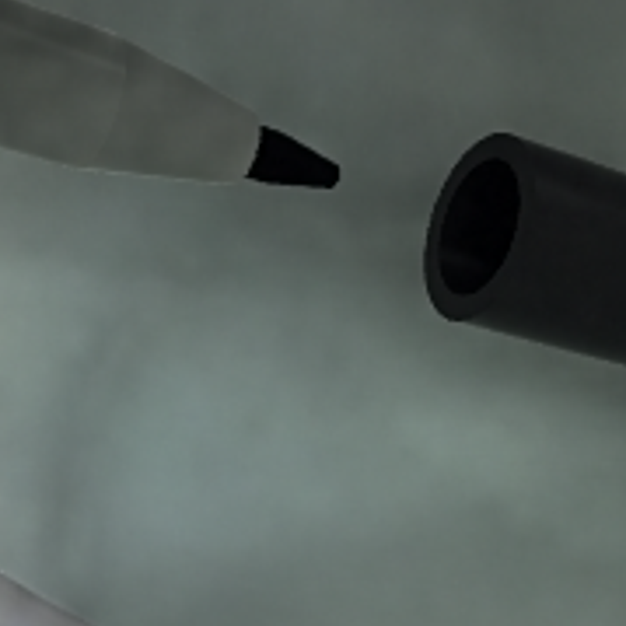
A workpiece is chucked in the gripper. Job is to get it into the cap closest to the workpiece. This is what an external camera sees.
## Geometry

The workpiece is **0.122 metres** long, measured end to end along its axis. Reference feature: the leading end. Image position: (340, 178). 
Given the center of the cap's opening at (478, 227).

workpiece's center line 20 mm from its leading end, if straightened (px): (49, 90)
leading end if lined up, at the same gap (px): (323, 180)
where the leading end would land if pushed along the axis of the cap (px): (496, 226)
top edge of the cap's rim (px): (499, 158)
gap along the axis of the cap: 12.0 mm

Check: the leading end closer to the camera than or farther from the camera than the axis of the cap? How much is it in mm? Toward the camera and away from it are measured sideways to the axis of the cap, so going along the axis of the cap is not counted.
closer, 2.2 mm

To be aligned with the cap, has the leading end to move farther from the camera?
yes

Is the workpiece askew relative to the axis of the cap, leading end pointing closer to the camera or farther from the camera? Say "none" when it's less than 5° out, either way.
none

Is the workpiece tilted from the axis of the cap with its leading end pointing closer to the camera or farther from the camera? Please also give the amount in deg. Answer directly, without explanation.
closer, 1°
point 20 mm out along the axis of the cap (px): (213, 146)

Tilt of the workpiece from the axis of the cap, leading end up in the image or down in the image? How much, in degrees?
0°
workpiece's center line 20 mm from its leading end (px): (49, 87)
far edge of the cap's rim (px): (444, 216)
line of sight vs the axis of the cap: 59°
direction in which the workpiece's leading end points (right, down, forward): [0.88, 0.21, 0.43]
